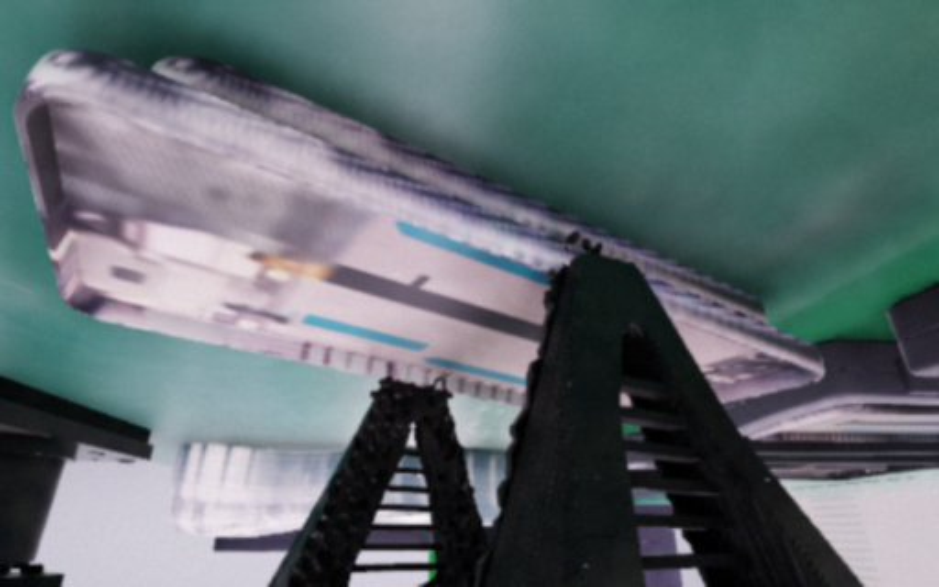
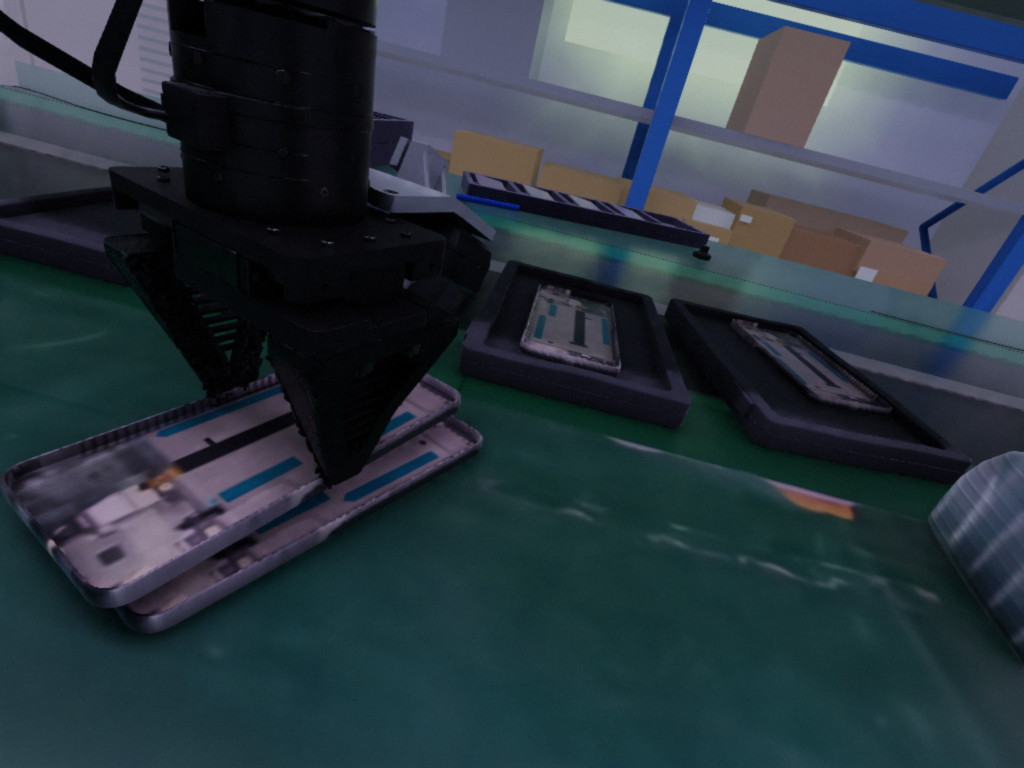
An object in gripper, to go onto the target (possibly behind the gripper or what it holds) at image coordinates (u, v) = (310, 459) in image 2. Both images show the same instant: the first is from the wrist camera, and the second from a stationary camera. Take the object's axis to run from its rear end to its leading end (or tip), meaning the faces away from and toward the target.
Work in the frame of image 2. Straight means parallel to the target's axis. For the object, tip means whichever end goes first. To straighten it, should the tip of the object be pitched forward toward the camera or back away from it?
The tip should be pitched forward toward the camera.

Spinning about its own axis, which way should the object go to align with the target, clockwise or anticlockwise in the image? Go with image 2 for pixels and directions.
It should go clockwise.

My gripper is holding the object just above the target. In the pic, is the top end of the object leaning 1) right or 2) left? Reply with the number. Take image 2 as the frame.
2

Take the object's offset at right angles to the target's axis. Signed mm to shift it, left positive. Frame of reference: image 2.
-13 mm
